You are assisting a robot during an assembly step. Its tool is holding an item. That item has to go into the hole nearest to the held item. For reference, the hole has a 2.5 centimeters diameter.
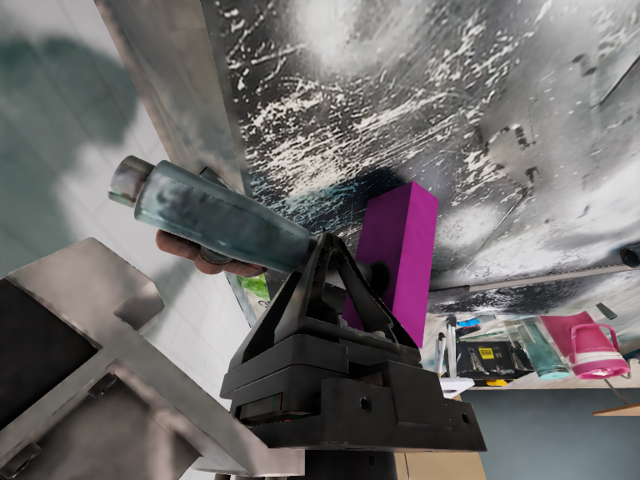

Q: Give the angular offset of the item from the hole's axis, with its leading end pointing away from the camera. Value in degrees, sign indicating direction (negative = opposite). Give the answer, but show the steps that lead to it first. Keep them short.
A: If it were straight, the item would be seen about 52° from end-on
It's seen about 52° from end-on
Its tail end leans 52 - 52 = 0°
Answer: 0

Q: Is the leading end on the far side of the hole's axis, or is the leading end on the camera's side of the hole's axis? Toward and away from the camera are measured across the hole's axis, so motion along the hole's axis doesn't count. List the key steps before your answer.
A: Leading end at (361,278), hole at (374,280)
Gap along the axis ≈ 4.7 mm
Pushed straight in, it lands at (365,280)
Its miss has a component of 8.1 px away from the camera
Scale that way ≈ 0.97 px/mm
Offset = 8.1 / 0.97 = 8.4 mm
Answer: Far side
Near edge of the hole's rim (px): (387,286)
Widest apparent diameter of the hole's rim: 37 px
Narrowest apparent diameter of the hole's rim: 25 px
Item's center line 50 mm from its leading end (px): (299,252)
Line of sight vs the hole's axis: 49°
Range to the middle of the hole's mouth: 17.2 cm
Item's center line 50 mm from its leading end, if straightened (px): (299,251)
